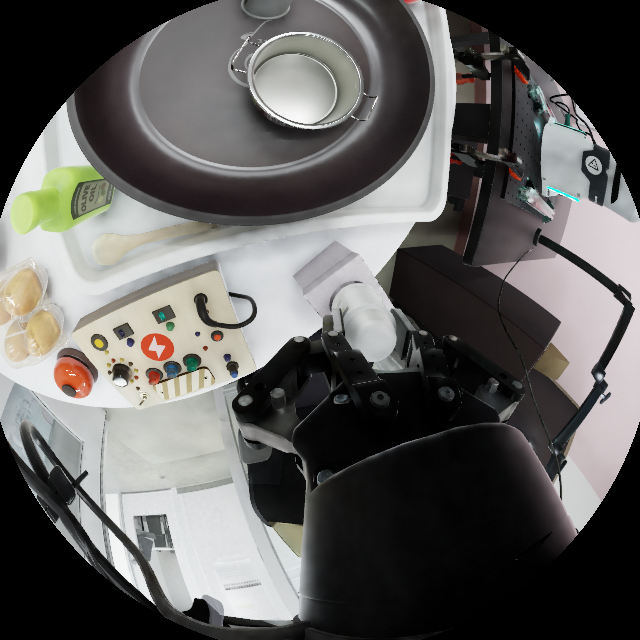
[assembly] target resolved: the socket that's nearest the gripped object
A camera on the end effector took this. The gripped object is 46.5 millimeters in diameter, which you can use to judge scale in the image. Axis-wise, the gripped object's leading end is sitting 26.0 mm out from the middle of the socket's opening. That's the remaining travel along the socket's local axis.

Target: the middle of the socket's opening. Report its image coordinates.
[353, 304]

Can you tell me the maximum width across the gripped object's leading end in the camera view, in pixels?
52

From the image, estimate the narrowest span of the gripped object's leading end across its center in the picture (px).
49

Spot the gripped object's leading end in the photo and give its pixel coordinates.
[357, 308]

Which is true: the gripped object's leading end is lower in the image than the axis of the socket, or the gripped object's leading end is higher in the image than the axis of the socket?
Higher

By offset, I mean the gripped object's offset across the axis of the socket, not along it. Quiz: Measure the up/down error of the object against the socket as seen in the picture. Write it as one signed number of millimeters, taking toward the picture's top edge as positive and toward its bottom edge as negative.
+4.2 mm

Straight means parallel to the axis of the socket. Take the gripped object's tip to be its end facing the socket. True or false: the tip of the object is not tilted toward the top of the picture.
True

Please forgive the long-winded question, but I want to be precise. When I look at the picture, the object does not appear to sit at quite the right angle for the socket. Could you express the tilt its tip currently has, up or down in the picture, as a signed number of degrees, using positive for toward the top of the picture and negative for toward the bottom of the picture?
-2°

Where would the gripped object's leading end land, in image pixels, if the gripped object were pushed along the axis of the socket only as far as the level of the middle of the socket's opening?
[350, 300]

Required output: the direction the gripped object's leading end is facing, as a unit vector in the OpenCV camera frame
[0.00, -0.34, 0.94]

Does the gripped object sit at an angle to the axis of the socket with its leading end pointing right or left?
Right

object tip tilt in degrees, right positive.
6

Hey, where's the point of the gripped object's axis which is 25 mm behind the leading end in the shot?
[362, 318]

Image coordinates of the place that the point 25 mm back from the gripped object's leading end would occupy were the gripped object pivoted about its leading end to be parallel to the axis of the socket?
[366, 319]
